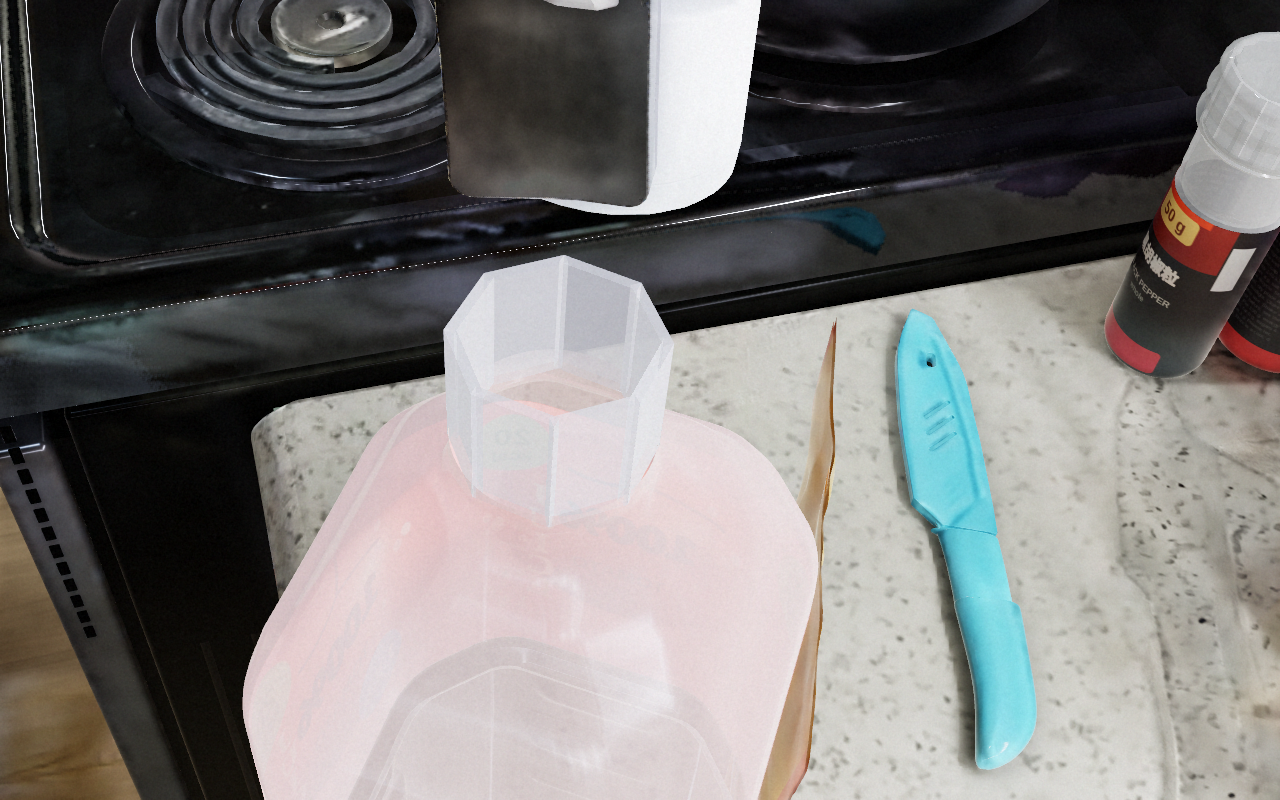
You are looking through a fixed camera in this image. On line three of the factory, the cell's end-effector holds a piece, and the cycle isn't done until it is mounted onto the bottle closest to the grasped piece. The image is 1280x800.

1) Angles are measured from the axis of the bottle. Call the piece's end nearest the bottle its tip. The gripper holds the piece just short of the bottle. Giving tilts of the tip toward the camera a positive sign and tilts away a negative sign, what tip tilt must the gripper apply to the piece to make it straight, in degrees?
-8°

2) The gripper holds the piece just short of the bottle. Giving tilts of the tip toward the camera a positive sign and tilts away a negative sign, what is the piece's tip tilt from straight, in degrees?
+8°

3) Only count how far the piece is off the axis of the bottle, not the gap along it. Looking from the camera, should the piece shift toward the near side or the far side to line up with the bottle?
Near side

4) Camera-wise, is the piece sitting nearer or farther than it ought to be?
farther

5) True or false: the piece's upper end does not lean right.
false

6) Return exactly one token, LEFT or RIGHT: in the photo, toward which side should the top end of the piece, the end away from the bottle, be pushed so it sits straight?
LEFT
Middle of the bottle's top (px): (559, 336)
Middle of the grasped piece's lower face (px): (600, 134)
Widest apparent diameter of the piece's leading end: 276 px
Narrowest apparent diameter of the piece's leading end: 149 px
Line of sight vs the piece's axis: 58°
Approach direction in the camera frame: [-0.08, 0.64, 0.77]
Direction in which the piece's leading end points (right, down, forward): [-0.15, 0.73, 0.67]
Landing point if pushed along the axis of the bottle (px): (593, 238)
